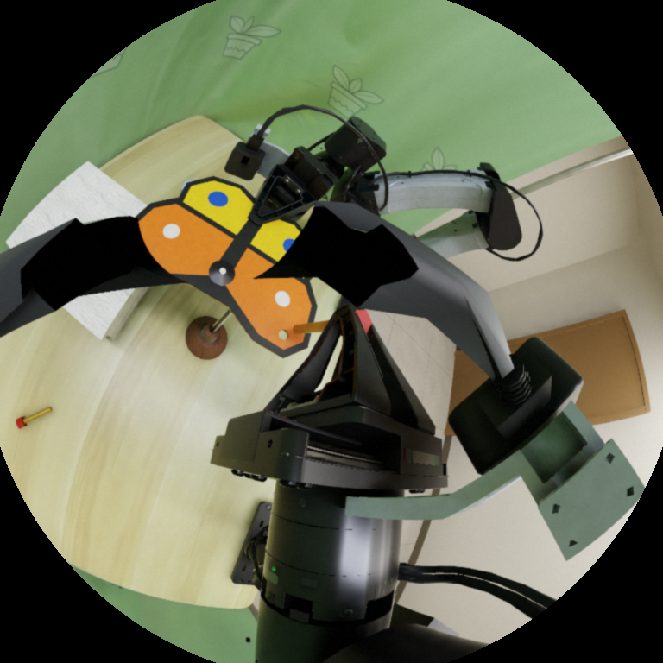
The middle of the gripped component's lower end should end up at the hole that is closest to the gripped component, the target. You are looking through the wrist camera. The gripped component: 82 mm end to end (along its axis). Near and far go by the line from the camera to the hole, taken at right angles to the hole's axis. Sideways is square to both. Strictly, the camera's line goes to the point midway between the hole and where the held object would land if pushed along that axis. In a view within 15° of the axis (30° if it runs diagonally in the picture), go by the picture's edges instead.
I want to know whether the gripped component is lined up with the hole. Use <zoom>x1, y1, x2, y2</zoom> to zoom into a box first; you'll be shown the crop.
<zoom>250, 280, 350, 380</zoom>
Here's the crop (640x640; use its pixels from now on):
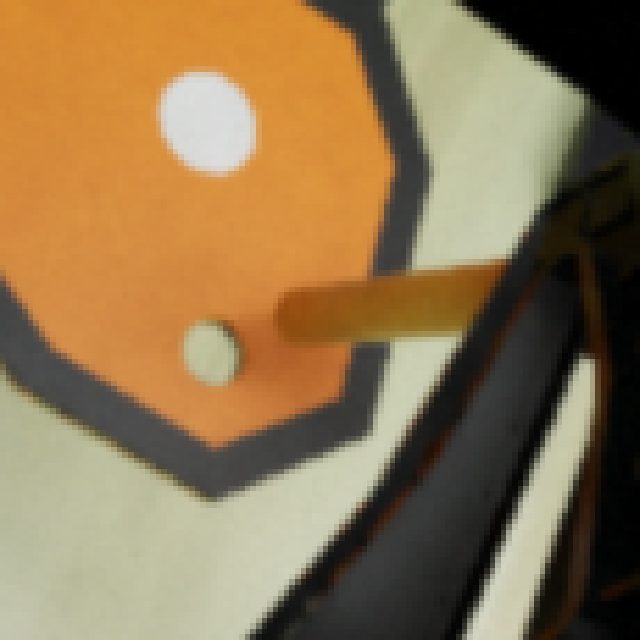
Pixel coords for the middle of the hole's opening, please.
[214, 351]
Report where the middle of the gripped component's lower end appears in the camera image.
[295, 318]
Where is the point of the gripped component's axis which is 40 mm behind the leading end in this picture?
[463, 299]
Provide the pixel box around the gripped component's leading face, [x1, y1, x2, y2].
[269, 289, 321, 347]
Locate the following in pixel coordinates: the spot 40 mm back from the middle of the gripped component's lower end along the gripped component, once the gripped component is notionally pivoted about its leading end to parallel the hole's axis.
[469, 241]
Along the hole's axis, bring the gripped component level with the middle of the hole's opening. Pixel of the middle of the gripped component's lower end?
[239, 343]
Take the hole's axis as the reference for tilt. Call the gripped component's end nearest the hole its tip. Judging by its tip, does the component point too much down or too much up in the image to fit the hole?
up
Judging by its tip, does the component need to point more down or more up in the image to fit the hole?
down
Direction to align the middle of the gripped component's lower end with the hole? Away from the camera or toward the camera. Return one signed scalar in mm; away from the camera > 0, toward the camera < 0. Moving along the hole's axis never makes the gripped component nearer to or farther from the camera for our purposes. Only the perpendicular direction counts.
-4
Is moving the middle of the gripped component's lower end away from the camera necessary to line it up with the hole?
no
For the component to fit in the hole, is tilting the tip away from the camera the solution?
No
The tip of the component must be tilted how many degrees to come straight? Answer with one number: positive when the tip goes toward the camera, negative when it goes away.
+5°
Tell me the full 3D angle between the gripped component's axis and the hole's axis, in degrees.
10 deg
